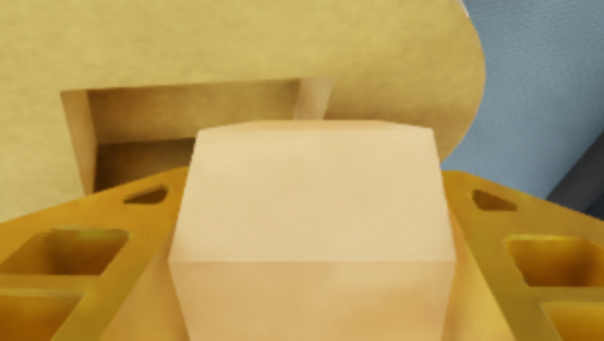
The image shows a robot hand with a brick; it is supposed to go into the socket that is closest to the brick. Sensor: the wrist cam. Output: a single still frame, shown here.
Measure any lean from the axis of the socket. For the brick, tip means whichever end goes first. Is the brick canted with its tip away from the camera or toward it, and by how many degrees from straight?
Tip away from the camera, 11°
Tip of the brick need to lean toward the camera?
Yes
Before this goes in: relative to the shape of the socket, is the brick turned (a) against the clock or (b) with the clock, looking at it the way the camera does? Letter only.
a
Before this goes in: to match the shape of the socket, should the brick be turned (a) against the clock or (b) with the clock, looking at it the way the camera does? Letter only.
b
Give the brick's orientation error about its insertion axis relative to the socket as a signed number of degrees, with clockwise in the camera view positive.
-9°
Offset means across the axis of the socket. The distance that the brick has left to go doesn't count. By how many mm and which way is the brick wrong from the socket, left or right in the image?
17.7 mm right
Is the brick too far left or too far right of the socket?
right
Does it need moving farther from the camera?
No.
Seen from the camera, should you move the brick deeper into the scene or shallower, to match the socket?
Shallower
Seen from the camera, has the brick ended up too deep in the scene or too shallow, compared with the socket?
Too deep
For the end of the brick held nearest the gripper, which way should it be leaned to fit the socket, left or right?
right
